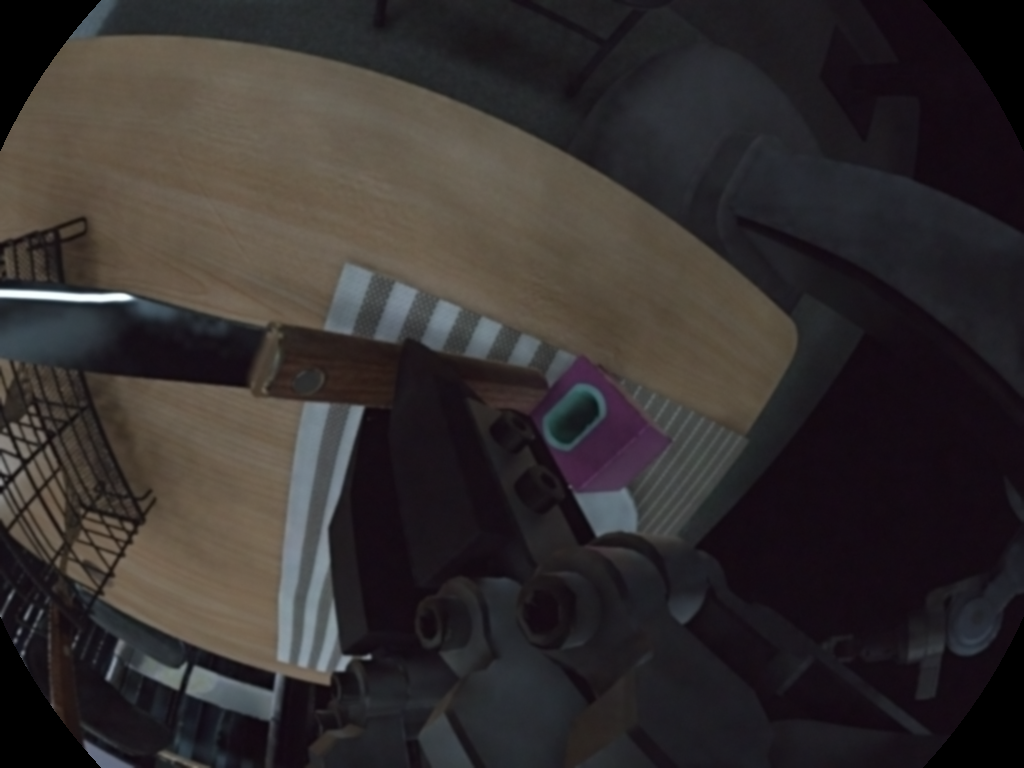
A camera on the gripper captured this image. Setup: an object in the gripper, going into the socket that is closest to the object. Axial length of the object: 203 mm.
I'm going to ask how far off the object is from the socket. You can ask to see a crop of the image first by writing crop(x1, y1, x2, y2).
crop(420, 300, 610, 490)
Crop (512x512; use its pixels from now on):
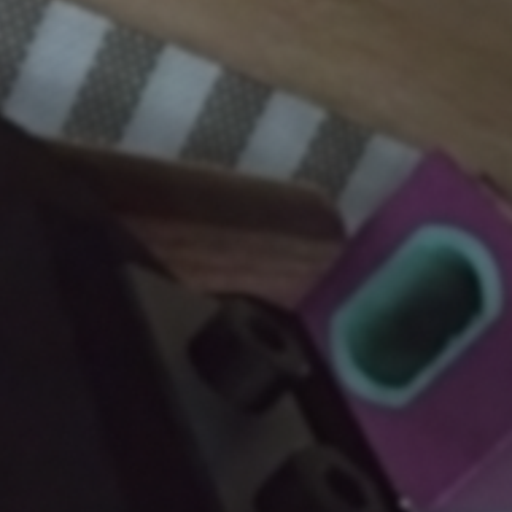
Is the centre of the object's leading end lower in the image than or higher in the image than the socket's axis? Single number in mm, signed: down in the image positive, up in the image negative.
-1.5
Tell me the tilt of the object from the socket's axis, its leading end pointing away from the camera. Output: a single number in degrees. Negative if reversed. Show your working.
Leading end at (294, 250)
30 mm back along its center line: (166, 234)
If it were straight, that would be at (166, 192)
The difference has a component of 14.6 px closer to the camera
At about 6.88 px/mm, that's 14.6 / 6.88 = 2.1 mm
Its rear end leans asin(2.1 / 30) = 4° that way, so its leading end points farther from the camera
=> 4
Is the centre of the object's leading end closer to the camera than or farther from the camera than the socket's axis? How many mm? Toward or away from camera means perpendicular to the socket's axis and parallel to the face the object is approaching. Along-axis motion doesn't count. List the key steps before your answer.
Leading end at (294, 250), socket at (413, 315)
Gap along the axis ≈ 2.8 mm
Pushed straight in, it lands at (304, 255)
Its miss has a component of 123.3 px farther from the camera
Scale that way ≈ 6.57 px/mm
Offset = 123.3 / 6.57 = 18.8 mm
=> Farther, 18.8 mm
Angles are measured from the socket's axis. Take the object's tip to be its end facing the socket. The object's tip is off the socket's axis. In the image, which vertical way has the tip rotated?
Up
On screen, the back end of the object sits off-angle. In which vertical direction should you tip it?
Up
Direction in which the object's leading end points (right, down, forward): [0.52, 0.08, 0.85]
